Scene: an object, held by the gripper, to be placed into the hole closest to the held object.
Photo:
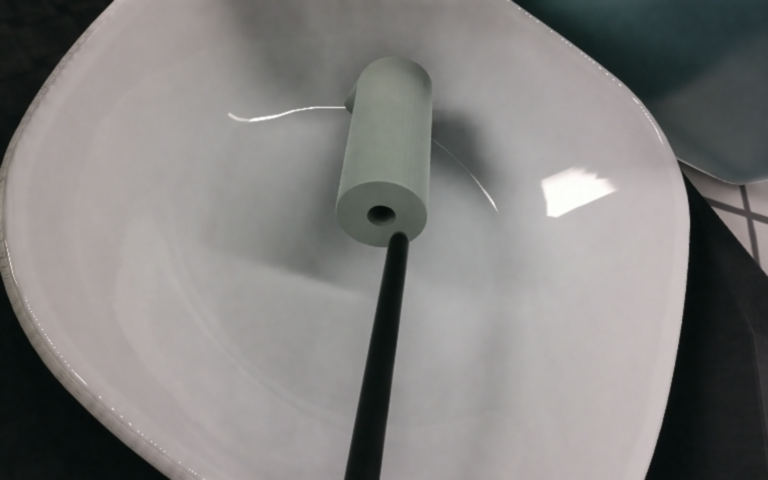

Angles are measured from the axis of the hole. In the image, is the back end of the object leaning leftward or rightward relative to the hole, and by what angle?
Leftward, 3.2°
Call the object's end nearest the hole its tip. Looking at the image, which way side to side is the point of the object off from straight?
Right
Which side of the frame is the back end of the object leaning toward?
Left
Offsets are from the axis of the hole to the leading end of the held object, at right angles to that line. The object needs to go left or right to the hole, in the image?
Left
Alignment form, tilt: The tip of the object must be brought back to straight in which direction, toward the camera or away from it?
The tip must be brought back 1.6° toward the camera.
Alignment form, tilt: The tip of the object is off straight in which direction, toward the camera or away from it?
The tip is off straight by 1.6° away from the camera.
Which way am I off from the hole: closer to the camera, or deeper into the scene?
Deeper into the scene.
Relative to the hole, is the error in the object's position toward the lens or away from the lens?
Away from the lens
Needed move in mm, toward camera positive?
2 mm
